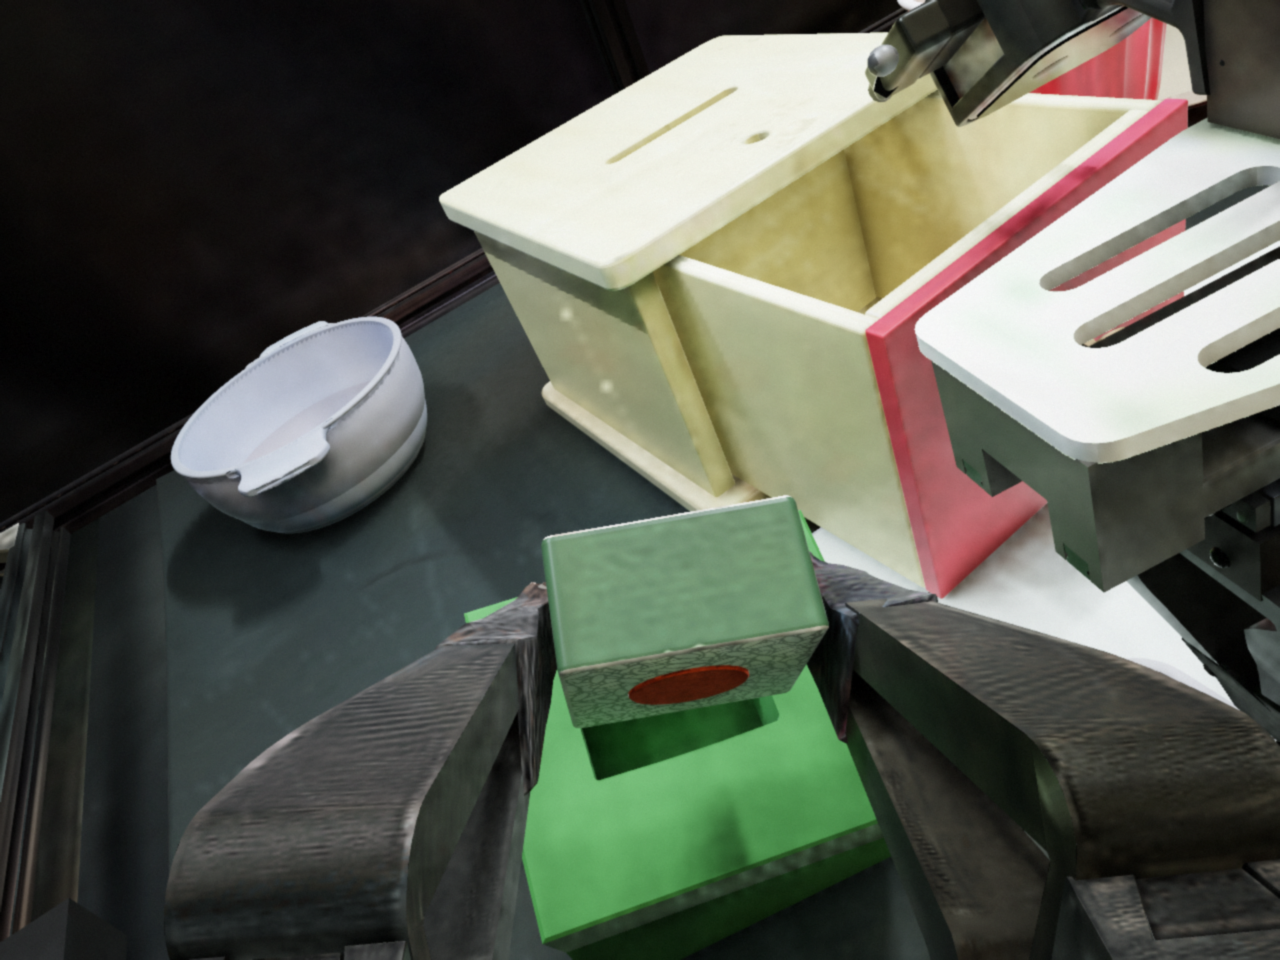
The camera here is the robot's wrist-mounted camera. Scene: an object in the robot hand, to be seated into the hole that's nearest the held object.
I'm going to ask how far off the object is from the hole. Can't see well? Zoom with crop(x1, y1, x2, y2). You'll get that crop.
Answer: crop(470, 420, 850, 800)
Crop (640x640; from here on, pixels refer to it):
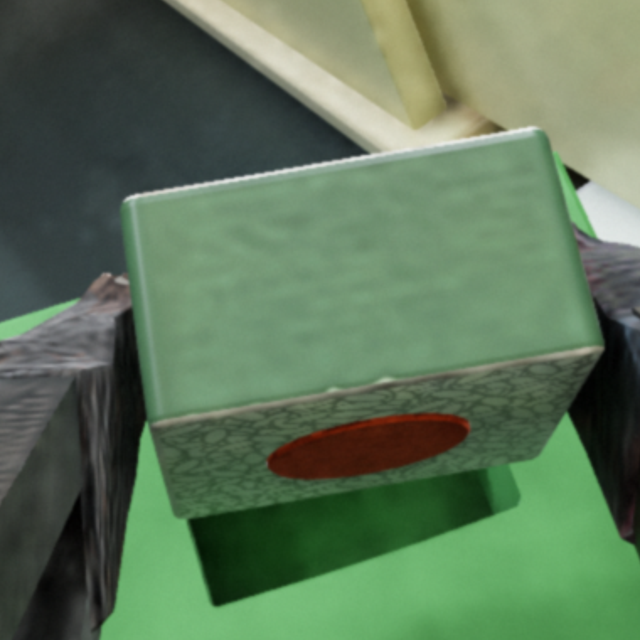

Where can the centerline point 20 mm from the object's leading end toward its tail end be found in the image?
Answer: (344, 330)

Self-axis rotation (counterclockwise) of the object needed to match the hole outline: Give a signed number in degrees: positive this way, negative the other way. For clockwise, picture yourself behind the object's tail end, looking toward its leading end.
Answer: 8

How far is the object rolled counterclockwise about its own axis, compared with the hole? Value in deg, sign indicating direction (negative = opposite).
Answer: -8

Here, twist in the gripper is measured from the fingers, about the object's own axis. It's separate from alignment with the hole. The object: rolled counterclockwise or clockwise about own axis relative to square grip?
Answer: Counterclockwise

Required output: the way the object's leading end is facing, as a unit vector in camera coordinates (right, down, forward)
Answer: [0.01, 0.43, 0.90]

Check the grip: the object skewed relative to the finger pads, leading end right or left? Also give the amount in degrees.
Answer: 0 degrees

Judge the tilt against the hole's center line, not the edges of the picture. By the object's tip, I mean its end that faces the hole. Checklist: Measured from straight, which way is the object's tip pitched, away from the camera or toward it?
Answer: The tip is pitched 4° away from the camera.

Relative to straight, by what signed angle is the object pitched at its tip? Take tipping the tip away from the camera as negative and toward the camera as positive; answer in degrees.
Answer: -4°

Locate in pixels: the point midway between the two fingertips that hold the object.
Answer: (333, 284)

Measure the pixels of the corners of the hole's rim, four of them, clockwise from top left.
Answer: (159, 428), (455, 332), (525, 506), (212, 612)

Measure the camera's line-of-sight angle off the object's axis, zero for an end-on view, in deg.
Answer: 15

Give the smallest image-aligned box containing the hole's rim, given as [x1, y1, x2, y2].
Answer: [159, 332, 525, 612]

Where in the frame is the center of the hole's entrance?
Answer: (339, 466)

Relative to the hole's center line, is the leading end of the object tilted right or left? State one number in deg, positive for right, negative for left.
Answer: -1

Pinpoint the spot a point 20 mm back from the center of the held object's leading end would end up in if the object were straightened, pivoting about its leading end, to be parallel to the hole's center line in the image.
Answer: (338, 315)

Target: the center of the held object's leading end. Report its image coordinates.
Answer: (339, 387)

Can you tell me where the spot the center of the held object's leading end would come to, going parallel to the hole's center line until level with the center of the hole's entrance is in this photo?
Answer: (340, 468)

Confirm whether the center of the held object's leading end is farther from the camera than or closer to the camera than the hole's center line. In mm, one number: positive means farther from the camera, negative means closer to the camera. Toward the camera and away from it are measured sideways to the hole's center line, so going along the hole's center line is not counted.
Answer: -0.3
